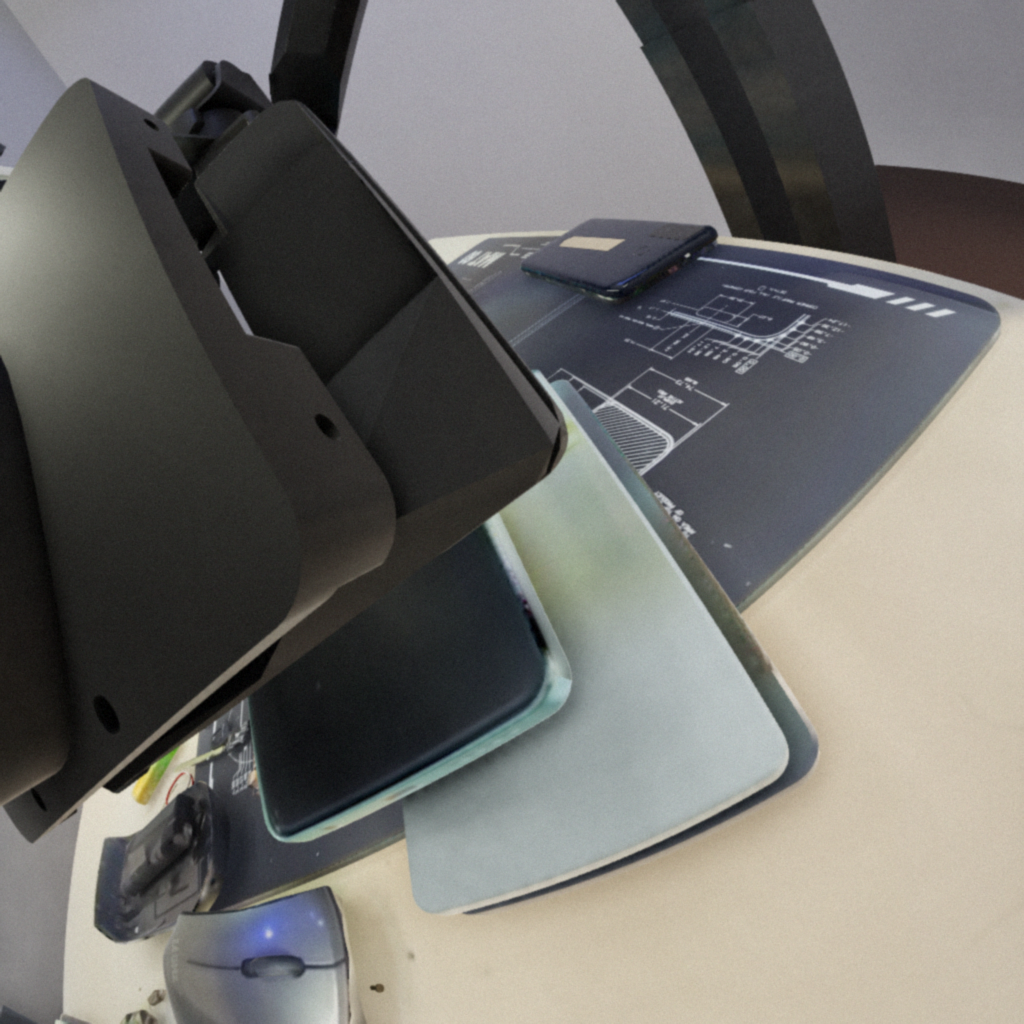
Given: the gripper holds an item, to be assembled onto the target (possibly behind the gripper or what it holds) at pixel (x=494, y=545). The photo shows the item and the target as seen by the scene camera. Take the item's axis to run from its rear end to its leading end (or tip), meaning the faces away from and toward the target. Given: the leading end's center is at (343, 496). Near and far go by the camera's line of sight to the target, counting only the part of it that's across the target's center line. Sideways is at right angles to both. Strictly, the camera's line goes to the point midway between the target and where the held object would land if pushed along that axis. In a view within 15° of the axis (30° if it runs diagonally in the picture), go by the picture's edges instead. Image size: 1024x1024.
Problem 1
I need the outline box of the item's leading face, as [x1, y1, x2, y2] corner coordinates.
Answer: [261, 285, 594, 844]

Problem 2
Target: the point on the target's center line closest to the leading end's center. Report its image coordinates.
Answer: (429, 472)

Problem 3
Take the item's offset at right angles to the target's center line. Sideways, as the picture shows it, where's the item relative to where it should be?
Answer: Too far left

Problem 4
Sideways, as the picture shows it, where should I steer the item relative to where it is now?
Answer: Further right

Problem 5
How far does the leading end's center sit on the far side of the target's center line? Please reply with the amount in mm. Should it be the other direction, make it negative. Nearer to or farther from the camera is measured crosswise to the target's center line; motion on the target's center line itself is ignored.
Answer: 28.0

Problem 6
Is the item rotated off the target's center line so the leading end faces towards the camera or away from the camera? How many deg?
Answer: away, 12.9°

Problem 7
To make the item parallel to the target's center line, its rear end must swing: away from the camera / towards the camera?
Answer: away

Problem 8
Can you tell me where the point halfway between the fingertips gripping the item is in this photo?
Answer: (335, 486)

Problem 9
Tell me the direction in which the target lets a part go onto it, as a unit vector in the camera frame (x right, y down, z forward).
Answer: [0.51, 0.64, 0.57]

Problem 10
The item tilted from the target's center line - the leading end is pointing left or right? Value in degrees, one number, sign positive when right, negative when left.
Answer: 10.8

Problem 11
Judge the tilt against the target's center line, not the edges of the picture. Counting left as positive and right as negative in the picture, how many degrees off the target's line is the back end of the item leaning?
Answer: 10.8°

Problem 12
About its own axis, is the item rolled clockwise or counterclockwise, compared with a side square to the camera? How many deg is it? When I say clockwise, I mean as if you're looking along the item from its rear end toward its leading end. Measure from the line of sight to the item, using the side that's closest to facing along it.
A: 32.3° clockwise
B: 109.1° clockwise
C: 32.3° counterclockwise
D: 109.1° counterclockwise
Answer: A

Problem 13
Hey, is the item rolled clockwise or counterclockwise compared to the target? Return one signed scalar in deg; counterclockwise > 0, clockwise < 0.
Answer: -0.1
